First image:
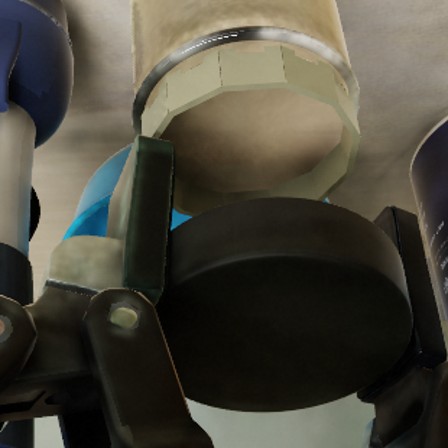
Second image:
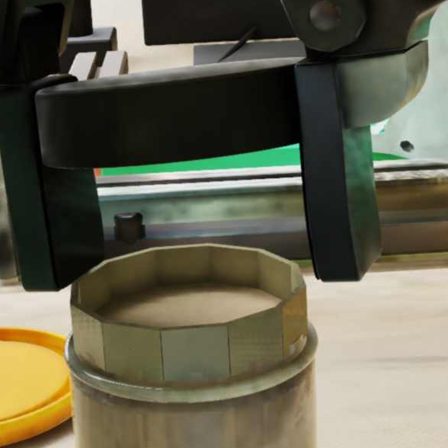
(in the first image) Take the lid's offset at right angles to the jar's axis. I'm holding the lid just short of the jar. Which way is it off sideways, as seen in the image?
Right.

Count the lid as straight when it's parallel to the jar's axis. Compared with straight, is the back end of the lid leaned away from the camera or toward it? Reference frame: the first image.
Toward the camera

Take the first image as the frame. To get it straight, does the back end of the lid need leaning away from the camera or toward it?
Away from the camera

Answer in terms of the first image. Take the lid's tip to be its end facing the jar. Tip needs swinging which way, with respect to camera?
Toward the camera.

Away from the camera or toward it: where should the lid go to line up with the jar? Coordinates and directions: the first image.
Toward it

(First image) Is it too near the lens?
No

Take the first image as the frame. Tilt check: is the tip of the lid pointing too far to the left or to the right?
right
